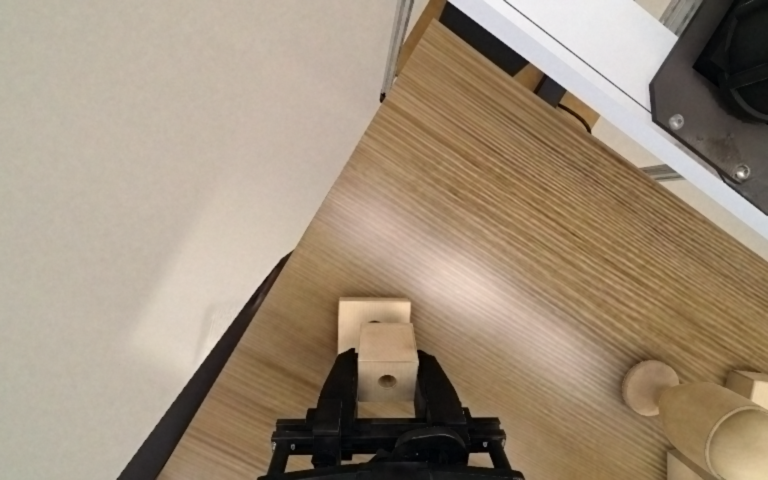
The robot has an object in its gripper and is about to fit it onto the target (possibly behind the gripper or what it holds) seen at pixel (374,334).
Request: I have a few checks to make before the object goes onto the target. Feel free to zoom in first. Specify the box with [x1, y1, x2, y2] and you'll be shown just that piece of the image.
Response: [300, 250, 450, 400]
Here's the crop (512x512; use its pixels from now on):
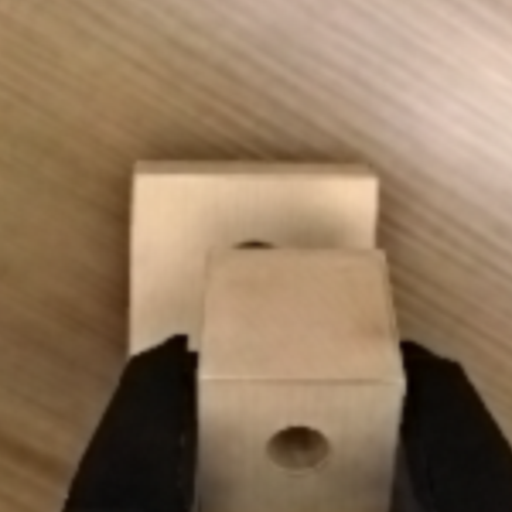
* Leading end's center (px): [292, 312]
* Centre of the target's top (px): [253, 288]
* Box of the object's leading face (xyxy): [205, 245, 384, 374]
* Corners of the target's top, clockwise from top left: [130, 173], [380, 175], [371, 397], [126, 400]
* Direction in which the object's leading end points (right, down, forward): [-0.02, -0.42, 0.91]
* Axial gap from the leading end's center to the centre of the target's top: 11.2 mm
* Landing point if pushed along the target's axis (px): [287, 287]
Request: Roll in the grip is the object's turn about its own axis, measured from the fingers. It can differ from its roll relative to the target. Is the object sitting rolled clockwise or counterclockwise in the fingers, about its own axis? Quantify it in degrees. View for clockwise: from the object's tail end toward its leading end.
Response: 0°
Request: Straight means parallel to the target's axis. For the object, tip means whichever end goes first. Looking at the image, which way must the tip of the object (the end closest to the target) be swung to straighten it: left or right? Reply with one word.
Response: left
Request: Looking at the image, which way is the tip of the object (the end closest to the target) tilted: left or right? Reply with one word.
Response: right
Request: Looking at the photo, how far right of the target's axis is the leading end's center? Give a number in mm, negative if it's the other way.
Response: 6.4
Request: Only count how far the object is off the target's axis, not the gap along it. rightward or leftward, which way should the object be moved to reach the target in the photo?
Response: leftward
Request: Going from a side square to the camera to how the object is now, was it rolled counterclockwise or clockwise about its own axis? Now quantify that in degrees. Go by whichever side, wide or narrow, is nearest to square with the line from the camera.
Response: 4° clockwise
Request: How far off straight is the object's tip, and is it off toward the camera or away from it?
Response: 18°, toward the camera
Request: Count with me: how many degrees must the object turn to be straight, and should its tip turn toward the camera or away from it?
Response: 18 degrees, away from the camera.
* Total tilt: 19°
